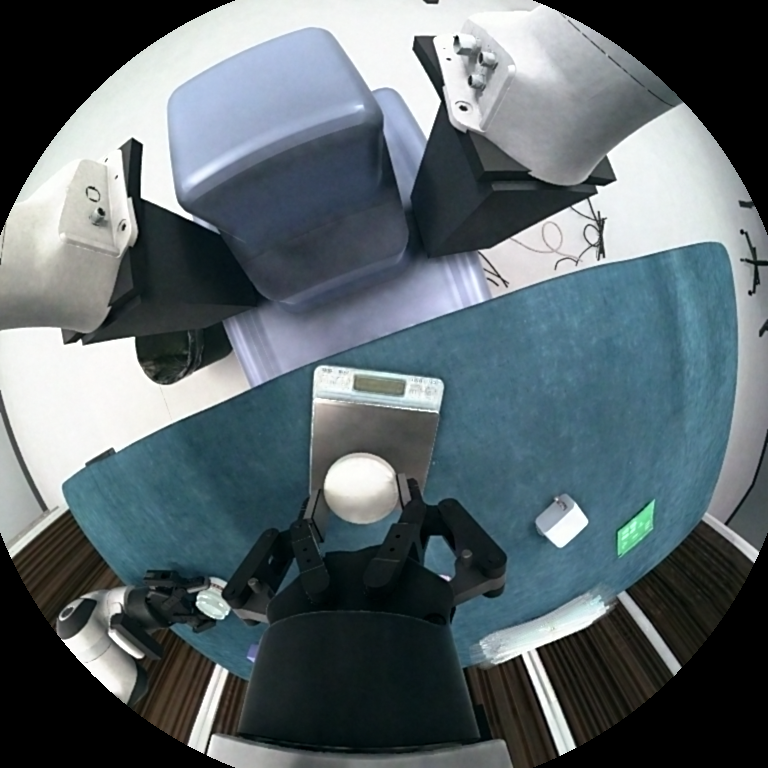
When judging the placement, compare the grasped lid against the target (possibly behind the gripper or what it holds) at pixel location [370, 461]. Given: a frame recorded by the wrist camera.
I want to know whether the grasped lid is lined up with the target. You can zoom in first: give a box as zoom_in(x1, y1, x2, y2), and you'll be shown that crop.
zoom_in(240, 330, 500, 590)
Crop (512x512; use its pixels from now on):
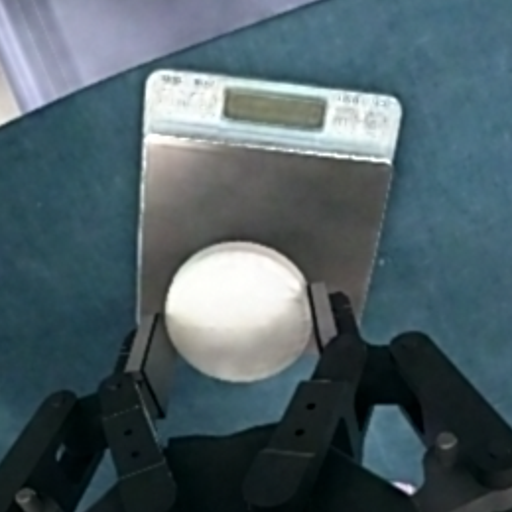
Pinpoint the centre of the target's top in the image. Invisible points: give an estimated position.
[257, 258]
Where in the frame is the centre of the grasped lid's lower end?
[240, 308]
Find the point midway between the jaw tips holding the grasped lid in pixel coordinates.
[238, 324]
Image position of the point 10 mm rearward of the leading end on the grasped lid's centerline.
[238, 320]
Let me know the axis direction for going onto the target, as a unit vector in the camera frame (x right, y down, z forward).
[-0.03, -0.23, 0.97]
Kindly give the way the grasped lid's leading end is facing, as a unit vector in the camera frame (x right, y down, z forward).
[-0.01, -0.08, 1.00]
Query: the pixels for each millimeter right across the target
2.4
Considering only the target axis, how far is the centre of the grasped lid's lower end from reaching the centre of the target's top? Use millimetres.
29.0 mm
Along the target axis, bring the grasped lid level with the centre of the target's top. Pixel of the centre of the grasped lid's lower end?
[242, 271]
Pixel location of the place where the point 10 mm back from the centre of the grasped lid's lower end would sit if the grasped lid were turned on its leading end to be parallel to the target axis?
[239, 323]
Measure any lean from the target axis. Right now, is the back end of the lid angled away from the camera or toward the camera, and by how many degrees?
Toward the camera, 9 degrees
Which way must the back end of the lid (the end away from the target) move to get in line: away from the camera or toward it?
Away from the camera
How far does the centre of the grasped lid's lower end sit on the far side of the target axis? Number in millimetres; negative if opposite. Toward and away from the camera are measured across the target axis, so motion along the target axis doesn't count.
6.7
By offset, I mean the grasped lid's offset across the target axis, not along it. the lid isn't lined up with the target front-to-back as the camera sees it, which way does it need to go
forward, toward the camera
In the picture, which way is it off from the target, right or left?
left
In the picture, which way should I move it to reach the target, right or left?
right
